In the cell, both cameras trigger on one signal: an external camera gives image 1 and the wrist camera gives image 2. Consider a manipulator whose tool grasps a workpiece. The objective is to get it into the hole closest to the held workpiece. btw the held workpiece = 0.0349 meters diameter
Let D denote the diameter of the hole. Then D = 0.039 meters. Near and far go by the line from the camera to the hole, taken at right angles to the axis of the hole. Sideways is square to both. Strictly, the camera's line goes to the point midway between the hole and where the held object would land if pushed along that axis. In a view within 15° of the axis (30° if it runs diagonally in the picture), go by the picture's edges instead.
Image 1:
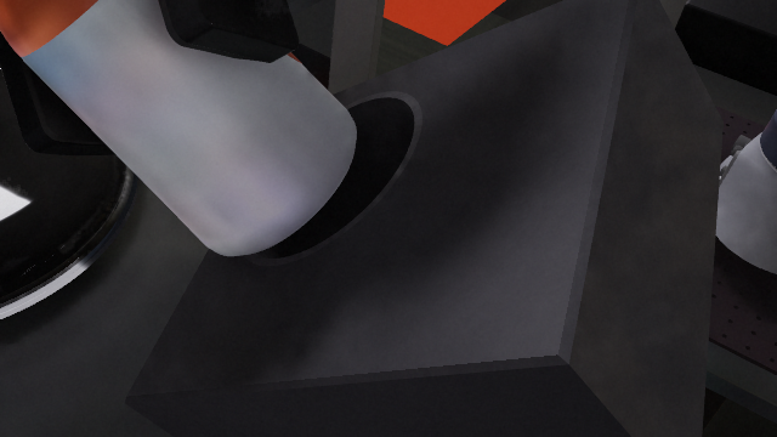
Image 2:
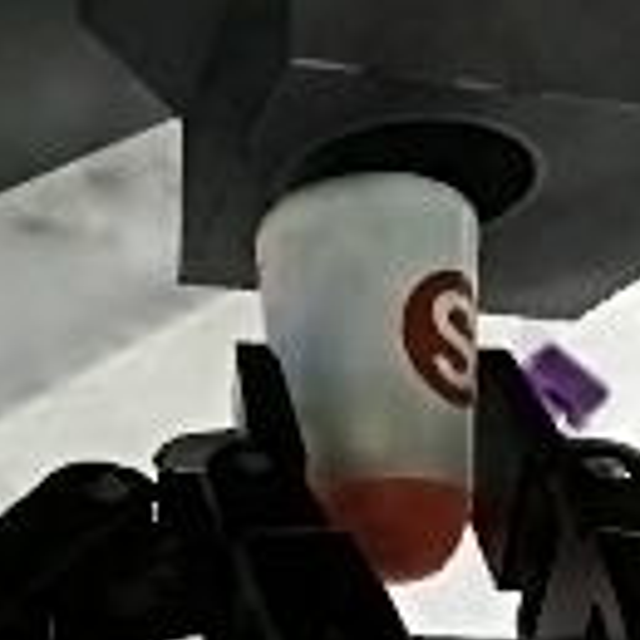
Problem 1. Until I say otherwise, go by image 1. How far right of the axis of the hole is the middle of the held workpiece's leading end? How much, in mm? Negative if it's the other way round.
-6.9
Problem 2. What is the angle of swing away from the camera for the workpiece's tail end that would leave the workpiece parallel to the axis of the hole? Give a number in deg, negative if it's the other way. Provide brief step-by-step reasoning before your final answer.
If it were straight, the workpiece would be seen about 66° from end-on
It's seen about 65° from end-on
Its tail end leans 66 - 65 = 1° closer to the camera, so its leading end points farther from the camera
Answer: 1
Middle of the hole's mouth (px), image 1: (326, 174)
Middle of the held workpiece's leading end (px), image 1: (287, 188)
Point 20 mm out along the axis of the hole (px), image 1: (253, 96)
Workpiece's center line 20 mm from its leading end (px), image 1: (211, 111)
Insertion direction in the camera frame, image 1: [0.58, 0.63, 0.51]
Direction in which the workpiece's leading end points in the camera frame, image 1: [0.57, 0.63, 0.53]
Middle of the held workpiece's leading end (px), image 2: (364, 217)
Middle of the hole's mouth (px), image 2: (405, 188)
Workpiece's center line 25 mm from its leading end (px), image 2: (369, 364)
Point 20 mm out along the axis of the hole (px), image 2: (408, 306)
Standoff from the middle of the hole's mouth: 3.1 mm
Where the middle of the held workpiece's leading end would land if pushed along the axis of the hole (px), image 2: (364, 199)
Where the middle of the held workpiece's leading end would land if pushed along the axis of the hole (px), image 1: (298, 199)
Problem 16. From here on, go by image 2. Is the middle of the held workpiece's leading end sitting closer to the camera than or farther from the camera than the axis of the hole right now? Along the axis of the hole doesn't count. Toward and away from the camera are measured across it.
Farther
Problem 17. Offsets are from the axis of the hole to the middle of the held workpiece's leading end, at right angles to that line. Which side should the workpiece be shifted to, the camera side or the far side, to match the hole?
The camera side, 2.6 mm.
